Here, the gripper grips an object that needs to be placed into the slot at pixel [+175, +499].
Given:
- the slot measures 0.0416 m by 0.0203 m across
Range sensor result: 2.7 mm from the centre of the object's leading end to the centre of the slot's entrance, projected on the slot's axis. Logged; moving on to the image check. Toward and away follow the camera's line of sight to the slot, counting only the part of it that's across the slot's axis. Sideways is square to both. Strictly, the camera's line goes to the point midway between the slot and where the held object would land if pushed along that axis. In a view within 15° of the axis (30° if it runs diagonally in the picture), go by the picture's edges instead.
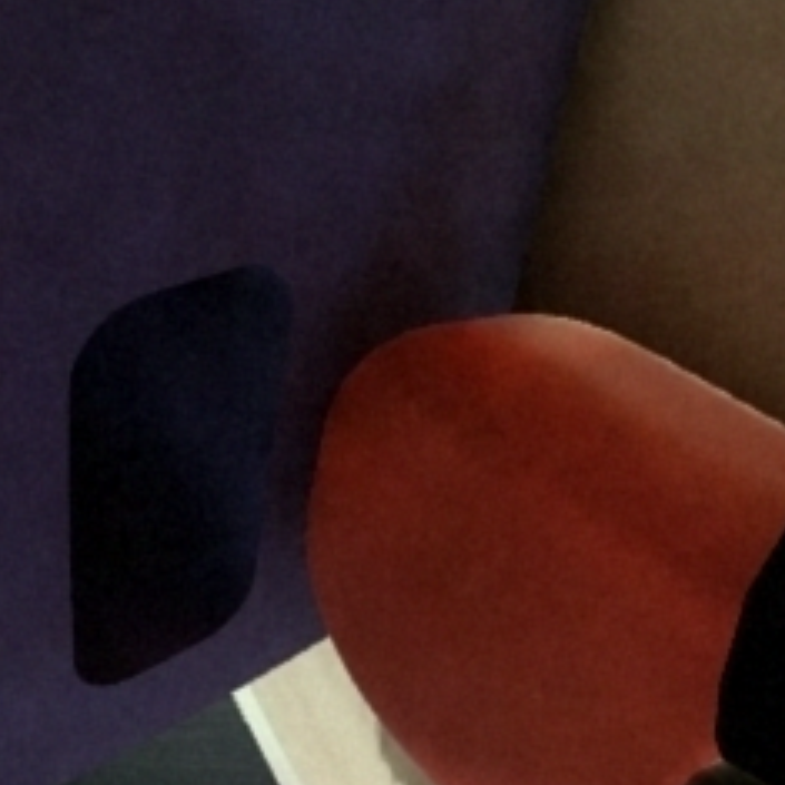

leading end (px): (383, 444)
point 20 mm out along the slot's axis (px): (345, 657)
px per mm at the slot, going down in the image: 12.1
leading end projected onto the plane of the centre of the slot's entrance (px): (363, 428)
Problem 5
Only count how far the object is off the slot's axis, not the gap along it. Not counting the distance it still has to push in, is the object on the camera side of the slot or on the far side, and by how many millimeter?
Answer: On the far side, 15 mm.
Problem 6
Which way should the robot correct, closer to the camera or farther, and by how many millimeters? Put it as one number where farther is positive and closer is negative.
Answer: -15 mm
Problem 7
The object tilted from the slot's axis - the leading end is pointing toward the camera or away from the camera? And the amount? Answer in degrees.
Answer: away, 11°
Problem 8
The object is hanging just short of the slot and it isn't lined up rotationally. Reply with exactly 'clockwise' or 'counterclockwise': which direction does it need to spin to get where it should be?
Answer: counterclockwise
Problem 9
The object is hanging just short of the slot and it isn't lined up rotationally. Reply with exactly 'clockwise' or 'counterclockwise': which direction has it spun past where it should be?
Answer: clockwise
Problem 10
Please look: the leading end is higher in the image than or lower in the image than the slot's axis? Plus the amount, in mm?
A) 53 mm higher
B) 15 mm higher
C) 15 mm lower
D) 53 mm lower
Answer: B
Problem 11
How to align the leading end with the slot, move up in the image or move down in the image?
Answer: down
